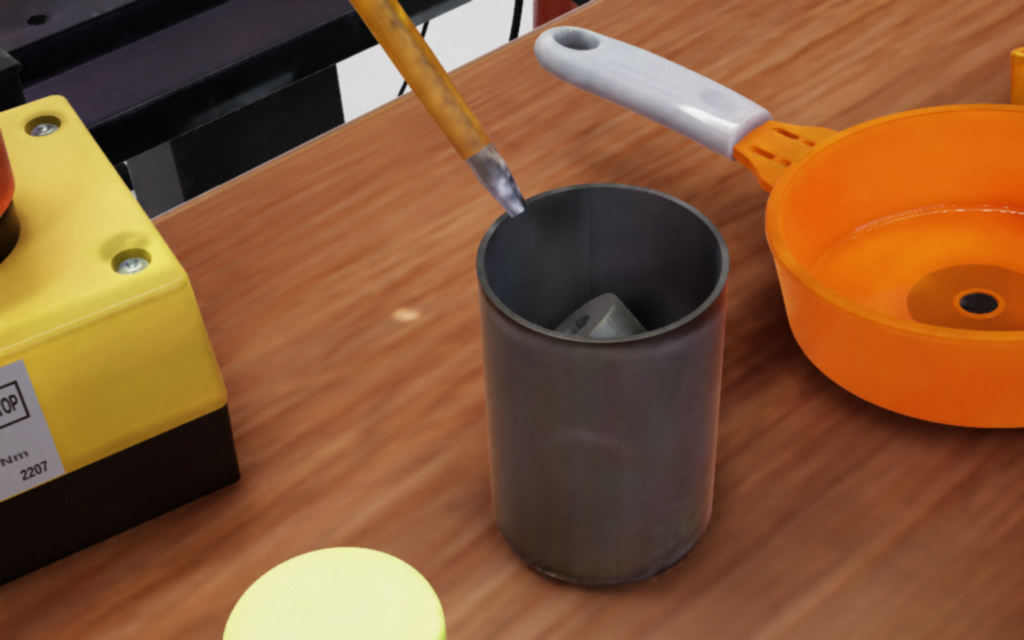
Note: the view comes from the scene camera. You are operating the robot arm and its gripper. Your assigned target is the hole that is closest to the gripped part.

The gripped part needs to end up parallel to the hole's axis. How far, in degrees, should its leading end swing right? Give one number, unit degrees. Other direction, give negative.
7
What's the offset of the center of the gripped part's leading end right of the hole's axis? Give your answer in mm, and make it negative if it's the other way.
6.4
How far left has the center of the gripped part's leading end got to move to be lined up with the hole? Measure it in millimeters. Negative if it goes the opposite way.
6.4
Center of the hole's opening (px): [574, 328]
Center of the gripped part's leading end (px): [519, 211]
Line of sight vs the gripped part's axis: 81°
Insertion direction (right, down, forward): [0.65, 0.72, 0.22]
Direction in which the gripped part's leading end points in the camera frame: [0.57, 0.80, 0.21]
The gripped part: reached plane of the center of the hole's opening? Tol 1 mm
No
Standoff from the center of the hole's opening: 22.2 mm
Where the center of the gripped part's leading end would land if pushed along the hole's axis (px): [602, 305]
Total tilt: 7°
